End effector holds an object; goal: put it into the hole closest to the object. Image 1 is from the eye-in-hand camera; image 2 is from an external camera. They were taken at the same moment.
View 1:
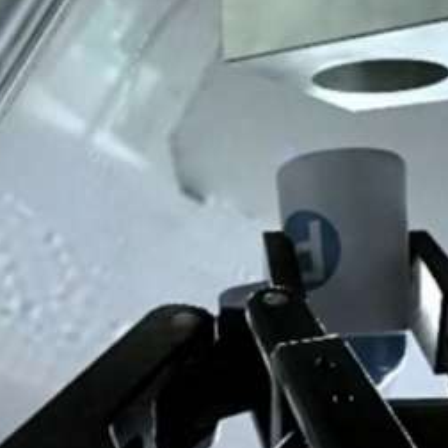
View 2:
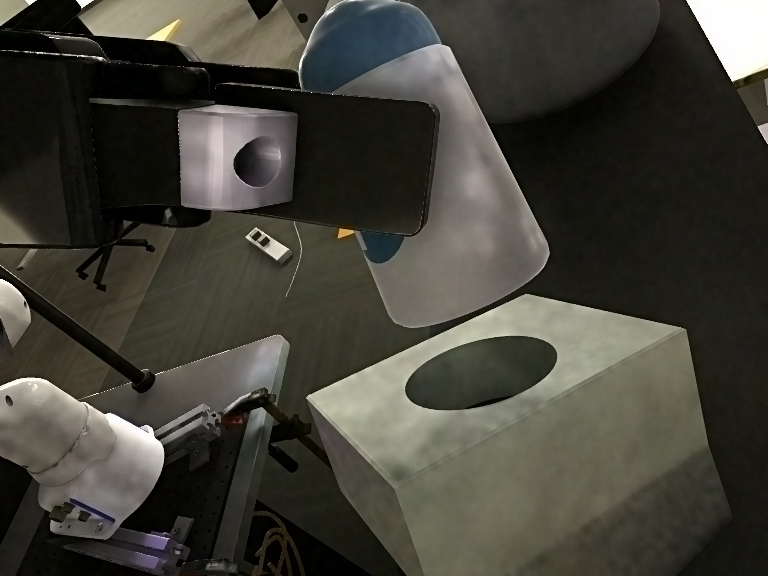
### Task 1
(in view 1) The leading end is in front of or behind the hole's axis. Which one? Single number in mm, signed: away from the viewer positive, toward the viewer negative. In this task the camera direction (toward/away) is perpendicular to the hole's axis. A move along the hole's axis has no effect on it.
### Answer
+2.8
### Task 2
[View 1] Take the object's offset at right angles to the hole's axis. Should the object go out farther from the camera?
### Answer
No
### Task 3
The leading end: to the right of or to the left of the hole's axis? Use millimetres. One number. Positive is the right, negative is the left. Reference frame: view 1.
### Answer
-10.7
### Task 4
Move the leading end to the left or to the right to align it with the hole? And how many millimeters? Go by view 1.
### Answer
right, 10.7 mm
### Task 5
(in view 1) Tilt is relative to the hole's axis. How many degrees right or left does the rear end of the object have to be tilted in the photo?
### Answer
4° left.
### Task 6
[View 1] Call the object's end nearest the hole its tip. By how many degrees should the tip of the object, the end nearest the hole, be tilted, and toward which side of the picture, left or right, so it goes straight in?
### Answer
4° to the right
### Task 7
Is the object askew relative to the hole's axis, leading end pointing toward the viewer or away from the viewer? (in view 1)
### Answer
away
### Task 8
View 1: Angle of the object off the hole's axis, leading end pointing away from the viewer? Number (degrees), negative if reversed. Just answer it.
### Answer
+8
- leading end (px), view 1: (339, 163)
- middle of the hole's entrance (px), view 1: (379, 77)
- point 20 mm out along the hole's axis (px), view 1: (380, 154)
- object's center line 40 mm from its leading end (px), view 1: (349, 313)
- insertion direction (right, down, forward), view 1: [0.00, -1.00, 0.01]
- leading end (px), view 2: (472, 291)
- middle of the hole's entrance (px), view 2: (479, 369)
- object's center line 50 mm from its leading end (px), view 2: (366, 59)
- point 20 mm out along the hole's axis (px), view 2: (455, 289)
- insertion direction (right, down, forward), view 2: [0.30, 0.92, 0.25]
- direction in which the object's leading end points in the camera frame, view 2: [0.43, 0.89, 0.18]
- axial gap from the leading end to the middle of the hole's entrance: 21.9 mm
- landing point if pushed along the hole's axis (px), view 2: (498, 385)
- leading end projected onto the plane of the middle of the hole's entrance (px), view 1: (339, 82)
